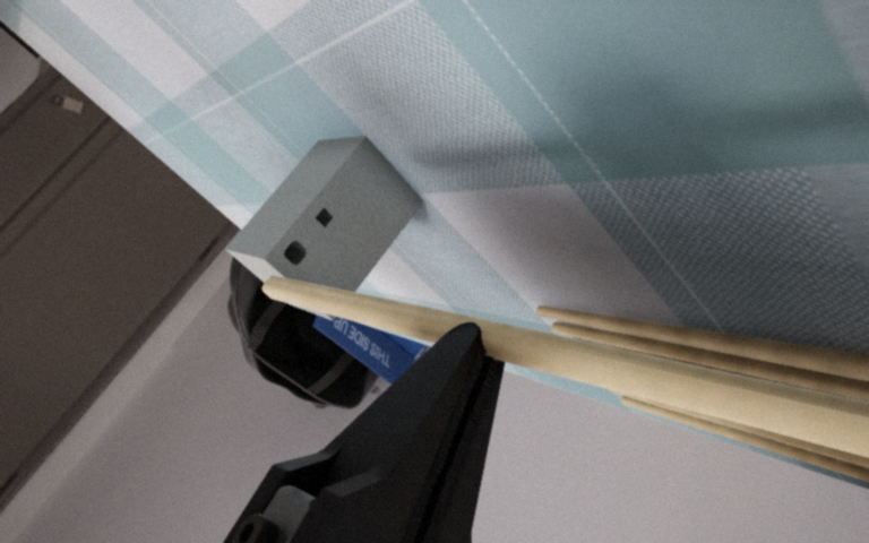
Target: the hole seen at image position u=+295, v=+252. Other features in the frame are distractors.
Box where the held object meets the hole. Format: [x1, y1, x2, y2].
[110, 130, 360, 380]
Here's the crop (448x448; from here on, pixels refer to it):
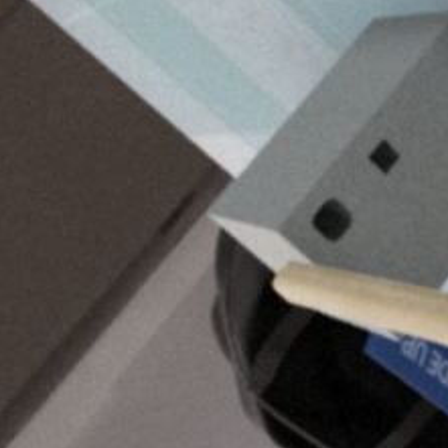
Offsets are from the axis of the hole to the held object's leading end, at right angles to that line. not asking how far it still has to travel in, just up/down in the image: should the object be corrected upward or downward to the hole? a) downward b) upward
b
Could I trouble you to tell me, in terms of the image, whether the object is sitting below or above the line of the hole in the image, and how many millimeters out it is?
Below, 11.5 mm
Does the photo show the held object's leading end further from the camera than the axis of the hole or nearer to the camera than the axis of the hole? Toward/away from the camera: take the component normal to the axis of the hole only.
Nearer
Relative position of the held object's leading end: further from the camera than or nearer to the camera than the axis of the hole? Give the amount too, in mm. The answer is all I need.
15.2 mm nearer
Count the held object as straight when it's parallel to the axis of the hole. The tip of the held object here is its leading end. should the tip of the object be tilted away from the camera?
no
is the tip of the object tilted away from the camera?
yes
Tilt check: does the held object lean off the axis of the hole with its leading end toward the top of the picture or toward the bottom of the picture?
Down
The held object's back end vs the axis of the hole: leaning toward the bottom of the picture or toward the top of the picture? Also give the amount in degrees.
2 degrees up
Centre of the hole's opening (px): (332, 220)
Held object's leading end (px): (292, 281)
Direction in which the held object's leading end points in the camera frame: [-0.55, -0.07, 0.83]
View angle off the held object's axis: 21 degrees
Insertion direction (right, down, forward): [-0.57, -0.11, 0.81]
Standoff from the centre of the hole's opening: 25.9 mm
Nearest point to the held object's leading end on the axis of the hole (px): (398, 234)
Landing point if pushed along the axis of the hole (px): (234, 262)
